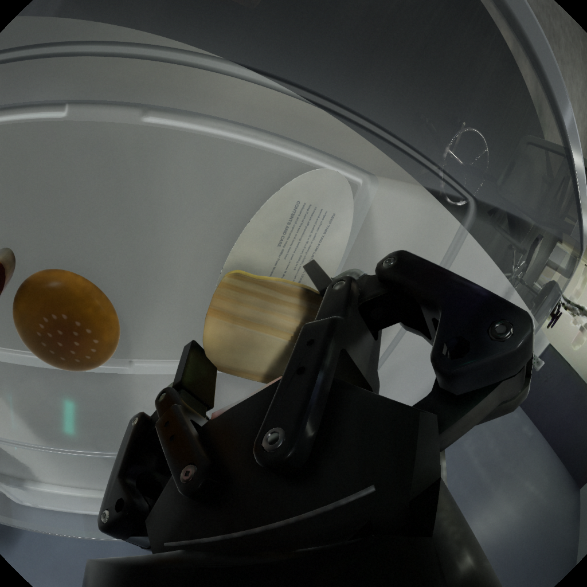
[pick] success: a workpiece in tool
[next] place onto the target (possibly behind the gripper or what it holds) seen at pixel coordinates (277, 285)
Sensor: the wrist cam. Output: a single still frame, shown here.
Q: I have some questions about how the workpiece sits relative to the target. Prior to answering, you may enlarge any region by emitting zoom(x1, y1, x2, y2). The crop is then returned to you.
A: zoom(100, 70, 460, 430)
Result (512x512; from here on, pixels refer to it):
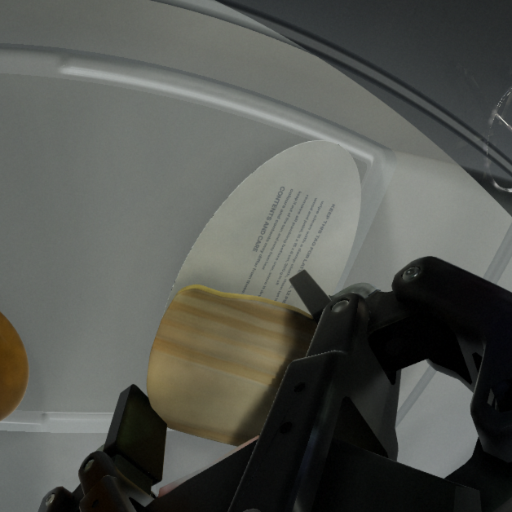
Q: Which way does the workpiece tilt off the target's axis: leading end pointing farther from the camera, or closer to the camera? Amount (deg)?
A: 24 degrees farther
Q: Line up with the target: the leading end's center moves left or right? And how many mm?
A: 16.3 mm right
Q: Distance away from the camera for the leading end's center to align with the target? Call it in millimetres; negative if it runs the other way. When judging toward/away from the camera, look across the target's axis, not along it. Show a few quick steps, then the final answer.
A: Leading end at (238, 369), target at (252, 306)
Gap along the axis ≈ 19.5 mm
Pushed straight on, it lands at (224, 338)
Its miss has a component of 16.5 px farther from the camera
Scale that way ≈ 1.8 px/mm
Offset = 16.5 / 1.8 = 9.2 mm
=> -9.2
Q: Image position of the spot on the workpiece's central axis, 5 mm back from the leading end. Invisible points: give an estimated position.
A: (238, 375)
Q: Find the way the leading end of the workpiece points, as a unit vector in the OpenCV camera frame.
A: [-0.10, -0.30, 0.95]
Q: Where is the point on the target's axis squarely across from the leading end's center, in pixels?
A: (269, 336)
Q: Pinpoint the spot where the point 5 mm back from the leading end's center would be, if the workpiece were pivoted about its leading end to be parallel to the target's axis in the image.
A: (242, 378)
